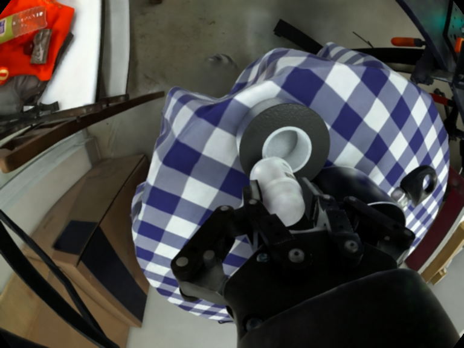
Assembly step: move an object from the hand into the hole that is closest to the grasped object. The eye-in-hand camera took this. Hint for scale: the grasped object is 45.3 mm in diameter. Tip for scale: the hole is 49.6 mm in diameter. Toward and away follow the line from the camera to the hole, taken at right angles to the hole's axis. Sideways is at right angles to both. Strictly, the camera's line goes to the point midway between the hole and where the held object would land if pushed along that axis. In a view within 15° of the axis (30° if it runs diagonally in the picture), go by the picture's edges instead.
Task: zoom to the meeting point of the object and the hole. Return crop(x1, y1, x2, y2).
crop(190, 90, 380, 280)
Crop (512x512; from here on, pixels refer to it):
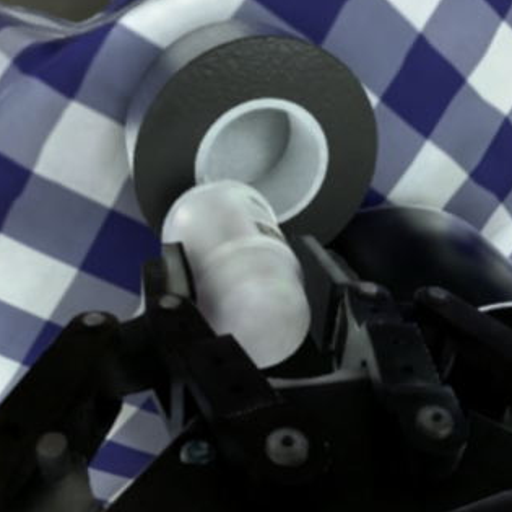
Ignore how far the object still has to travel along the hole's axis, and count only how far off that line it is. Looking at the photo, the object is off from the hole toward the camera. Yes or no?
No
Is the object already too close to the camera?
No
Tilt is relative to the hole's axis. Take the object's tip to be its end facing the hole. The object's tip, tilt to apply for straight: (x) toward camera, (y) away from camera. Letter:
x
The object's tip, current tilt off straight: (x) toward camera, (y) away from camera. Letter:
y
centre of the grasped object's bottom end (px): (219, 235)
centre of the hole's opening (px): (263, 166)
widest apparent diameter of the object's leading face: 116 px
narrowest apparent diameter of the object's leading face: 106 px
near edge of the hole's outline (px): (236, 116)
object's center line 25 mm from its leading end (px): (231, 261)
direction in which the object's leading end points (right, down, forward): [0.02, -0.34, 0.94]
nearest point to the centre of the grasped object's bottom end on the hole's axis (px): (276, 183)
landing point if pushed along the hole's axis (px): (211, 215)
